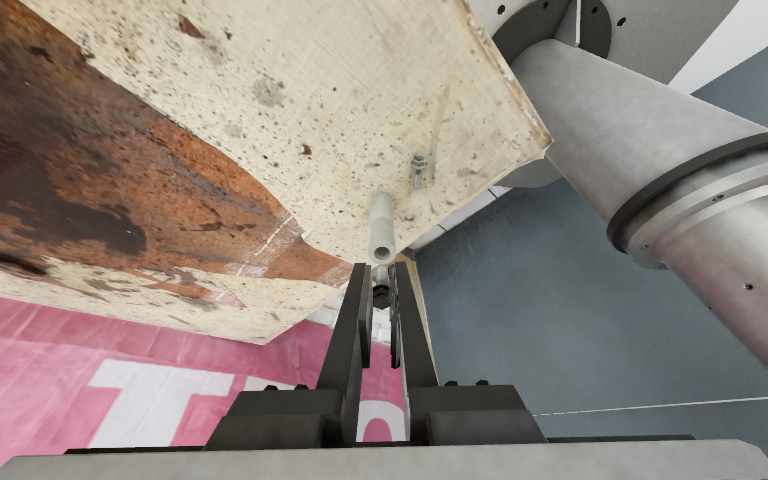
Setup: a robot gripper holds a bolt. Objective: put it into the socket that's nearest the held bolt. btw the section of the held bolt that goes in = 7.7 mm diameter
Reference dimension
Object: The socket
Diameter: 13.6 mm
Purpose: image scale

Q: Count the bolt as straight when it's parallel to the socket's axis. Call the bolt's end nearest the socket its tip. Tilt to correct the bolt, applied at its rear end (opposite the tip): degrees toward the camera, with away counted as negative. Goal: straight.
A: -10.4°
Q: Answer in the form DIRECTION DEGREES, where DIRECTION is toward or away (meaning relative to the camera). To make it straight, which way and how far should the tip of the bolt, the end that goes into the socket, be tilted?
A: toward 10.4
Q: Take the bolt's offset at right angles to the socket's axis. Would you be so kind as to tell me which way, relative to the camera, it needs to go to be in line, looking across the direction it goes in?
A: Away from the camera
